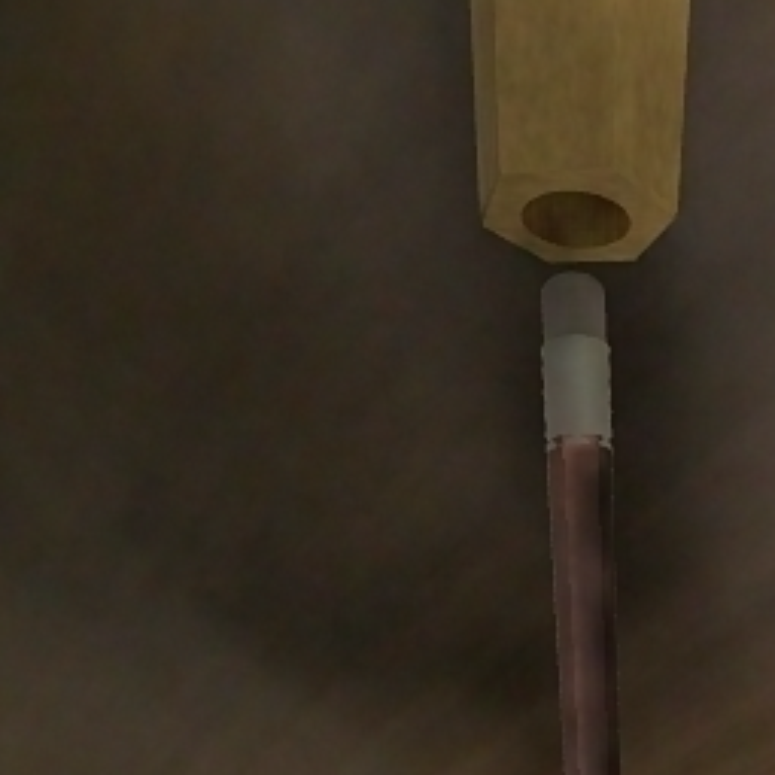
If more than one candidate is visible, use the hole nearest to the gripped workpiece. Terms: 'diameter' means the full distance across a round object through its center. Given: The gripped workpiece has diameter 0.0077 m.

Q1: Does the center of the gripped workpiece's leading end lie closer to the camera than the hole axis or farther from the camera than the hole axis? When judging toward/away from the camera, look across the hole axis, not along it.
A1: Farther
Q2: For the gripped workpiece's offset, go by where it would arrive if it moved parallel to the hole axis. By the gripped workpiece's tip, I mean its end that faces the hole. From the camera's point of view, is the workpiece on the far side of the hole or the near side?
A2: The far side
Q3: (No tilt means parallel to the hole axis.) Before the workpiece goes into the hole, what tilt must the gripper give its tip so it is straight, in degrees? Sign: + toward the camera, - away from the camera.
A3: +5°
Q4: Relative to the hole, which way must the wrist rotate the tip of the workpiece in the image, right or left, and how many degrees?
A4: Right, 3 degrees
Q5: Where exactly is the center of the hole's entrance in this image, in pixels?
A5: (576, 221)
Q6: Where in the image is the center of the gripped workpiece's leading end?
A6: (572, 284)
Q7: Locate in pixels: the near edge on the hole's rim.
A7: (576, 190)
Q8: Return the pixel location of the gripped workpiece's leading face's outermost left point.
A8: (540, 284)
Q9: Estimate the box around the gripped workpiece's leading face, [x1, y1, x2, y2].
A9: [540, 266, 604, 300]
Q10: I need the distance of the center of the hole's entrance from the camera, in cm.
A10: 8.3 cm
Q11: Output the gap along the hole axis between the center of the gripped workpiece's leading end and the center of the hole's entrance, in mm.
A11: 4.0 mm
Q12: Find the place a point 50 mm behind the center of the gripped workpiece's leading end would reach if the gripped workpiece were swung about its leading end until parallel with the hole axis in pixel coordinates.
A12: (570, 731)
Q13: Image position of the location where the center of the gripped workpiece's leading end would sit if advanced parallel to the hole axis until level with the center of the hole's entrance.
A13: (572, 236)
